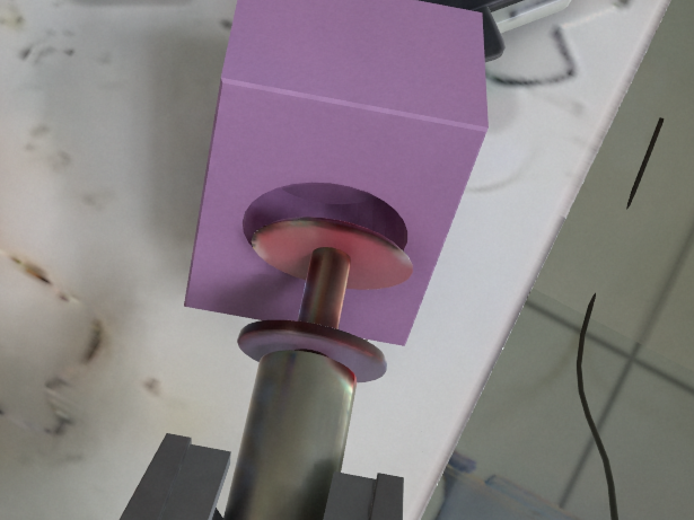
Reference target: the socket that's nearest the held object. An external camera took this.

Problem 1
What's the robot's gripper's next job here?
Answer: Swing the held object's back end 6° right and 15° closer to the camera, pivoting on its leading end. Shift the held object 2 mm left and 1 mm closer to the camera. Then guide it straight in.

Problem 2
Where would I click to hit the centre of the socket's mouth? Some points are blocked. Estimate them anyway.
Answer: [324, 231]

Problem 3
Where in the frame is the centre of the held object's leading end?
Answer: [333, 247]

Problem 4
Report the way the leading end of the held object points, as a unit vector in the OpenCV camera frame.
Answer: [0.20, -0.84, 0.51]

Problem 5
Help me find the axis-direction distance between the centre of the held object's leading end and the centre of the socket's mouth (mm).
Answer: 4

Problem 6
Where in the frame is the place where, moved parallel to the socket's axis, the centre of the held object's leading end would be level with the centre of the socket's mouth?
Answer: [334, 234]

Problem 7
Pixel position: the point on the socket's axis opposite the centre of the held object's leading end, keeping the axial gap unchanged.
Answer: [323, 244]
